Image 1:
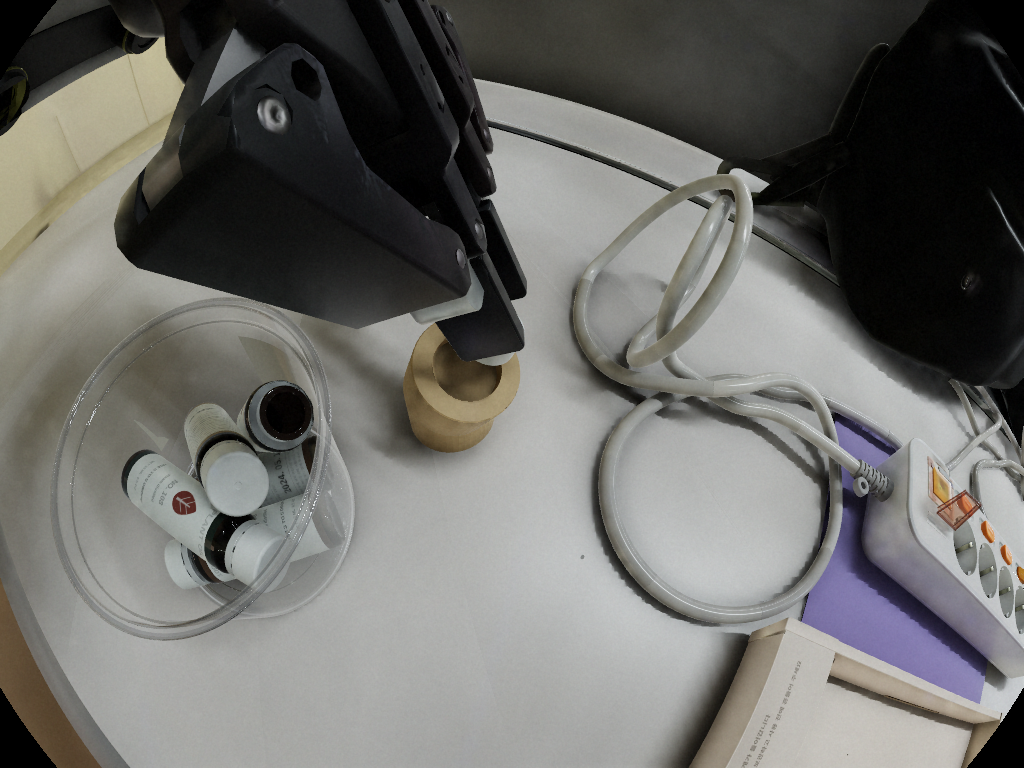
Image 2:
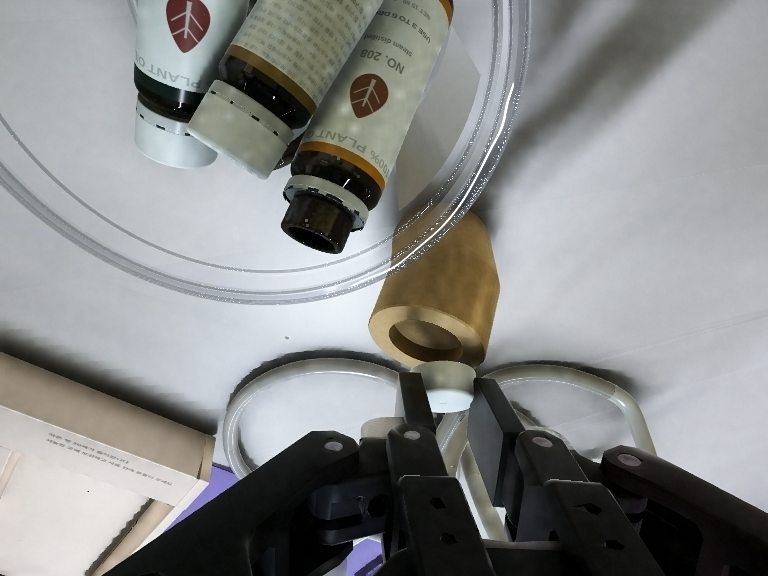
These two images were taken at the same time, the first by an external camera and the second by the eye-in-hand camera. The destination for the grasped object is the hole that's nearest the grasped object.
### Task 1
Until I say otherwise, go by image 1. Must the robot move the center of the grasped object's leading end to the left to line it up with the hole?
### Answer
Yes
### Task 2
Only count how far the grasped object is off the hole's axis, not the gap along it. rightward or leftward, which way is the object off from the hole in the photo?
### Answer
rightward
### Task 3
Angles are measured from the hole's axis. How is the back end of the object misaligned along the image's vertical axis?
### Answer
Tilted up
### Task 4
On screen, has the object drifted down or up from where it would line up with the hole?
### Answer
Up
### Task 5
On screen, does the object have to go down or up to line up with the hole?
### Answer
Down
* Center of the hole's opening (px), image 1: (467, 366)
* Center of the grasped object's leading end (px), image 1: (485, 340)
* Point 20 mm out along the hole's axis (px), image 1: (483, 346)
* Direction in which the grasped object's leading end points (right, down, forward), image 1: [-0.43, 0.51, 0.75]
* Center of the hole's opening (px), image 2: (425, 342)
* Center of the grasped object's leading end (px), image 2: (442, 373)
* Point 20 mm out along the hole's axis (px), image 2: (409, 394)
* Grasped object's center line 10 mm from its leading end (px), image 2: (443, 402)
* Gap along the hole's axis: 7.5 mm
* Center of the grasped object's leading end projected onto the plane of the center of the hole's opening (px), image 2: (447, 354)
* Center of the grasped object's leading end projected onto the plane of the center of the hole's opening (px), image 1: (480, 347)
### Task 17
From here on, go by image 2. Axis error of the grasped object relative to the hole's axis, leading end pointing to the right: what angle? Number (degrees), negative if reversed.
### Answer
-16
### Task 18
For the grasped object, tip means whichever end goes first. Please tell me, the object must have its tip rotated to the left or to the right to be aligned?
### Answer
To the right.
